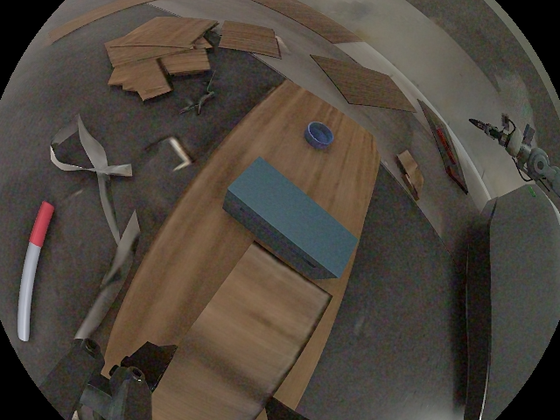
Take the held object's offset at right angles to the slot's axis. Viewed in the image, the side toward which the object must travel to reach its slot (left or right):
Left
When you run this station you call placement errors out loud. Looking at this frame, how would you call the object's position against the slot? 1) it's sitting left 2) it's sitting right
2
